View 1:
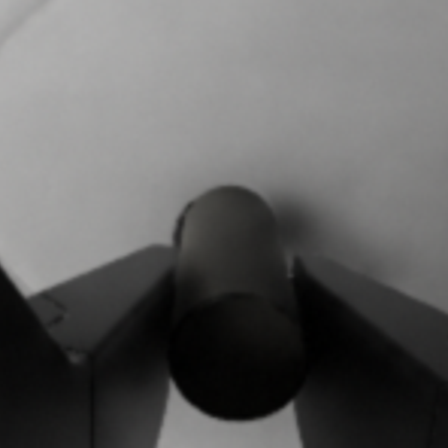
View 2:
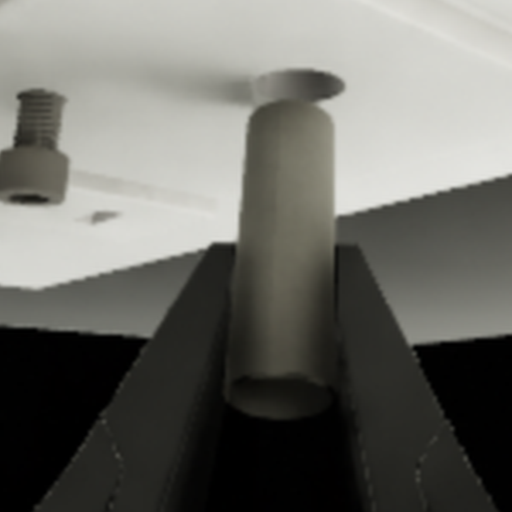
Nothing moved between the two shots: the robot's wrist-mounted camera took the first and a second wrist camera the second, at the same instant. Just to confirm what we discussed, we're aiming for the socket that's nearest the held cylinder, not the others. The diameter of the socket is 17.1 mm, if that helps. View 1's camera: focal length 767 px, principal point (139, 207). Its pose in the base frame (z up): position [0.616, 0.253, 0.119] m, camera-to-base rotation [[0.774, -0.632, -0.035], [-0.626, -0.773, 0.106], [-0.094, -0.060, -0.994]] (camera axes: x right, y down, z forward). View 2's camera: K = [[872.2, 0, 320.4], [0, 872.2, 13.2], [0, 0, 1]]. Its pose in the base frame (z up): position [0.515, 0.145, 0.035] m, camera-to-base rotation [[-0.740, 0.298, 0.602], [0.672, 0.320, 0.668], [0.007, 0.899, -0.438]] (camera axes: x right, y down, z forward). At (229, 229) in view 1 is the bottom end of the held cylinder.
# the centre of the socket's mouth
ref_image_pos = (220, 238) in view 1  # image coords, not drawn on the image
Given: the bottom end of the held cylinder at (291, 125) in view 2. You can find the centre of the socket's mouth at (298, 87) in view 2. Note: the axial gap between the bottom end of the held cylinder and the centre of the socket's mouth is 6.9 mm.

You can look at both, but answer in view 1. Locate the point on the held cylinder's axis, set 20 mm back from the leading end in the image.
(232, 270)
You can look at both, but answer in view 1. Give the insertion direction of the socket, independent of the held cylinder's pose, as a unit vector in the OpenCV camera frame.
[0.09, 0.06, 0.99]
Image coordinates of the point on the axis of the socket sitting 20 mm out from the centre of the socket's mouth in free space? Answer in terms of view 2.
(297, 194)
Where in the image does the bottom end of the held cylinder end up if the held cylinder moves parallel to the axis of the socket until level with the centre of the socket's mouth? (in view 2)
(291, 90)
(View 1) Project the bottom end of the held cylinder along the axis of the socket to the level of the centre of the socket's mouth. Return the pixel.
(228, 230)
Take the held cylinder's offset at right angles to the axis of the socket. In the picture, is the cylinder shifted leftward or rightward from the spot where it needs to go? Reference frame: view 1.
It's shifted rightward.
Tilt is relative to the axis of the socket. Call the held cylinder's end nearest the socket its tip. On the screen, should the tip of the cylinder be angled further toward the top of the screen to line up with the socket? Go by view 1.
No
